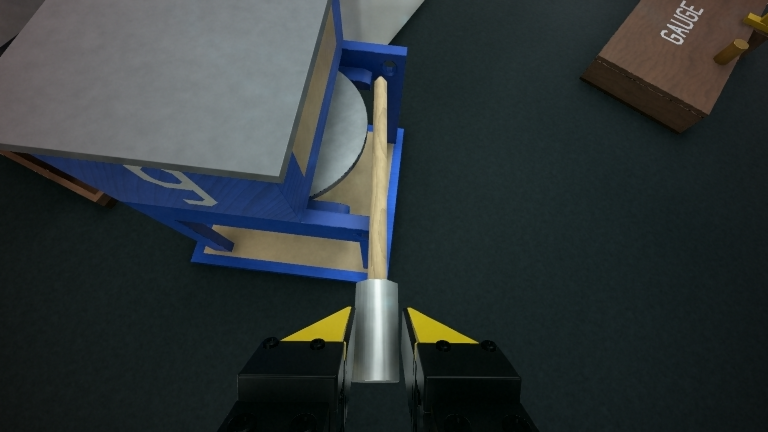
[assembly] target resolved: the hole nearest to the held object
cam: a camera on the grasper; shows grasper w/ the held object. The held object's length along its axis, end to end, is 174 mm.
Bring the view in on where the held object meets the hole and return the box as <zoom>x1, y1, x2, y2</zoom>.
<zoom>340, 20, 440, 120</zoom>
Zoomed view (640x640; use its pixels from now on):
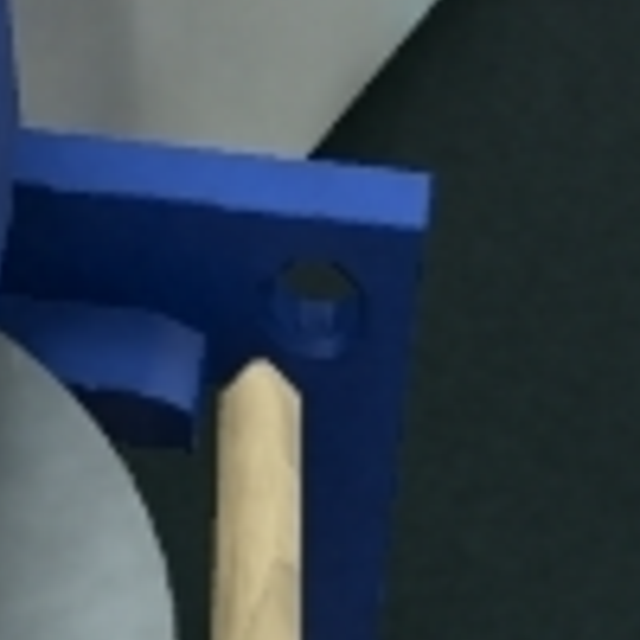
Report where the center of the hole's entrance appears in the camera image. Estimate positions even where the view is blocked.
(313, 309)
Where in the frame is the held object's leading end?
(261, 375)
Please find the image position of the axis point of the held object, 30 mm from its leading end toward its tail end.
(257, 574)
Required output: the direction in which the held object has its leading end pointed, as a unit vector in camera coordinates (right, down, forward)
[0.01, -0.86, 0.51]
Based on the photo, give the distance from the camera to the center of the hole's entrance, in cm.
22.6 cm
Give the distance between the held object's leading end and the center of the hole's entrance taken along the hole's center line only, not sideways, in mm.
12.2 mm
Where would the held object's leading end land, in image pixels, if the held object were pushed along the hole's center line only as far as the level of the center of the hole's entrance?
(275, 286)
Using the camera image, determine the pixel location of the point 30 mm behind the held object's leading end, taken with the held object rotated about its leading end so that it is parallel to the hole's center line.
(224, 612)
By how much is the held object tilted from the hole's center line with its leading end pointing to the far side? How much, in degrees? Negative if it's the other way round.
11
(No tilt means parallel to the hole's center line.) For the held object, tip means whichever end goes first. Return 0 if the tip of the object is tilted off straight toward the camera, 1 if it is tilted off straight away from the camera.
1
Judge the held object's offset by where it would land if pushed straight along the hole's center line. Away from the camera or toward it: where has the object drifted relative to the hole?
Toward it
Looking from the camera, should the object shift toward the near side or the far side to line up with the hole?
Far side
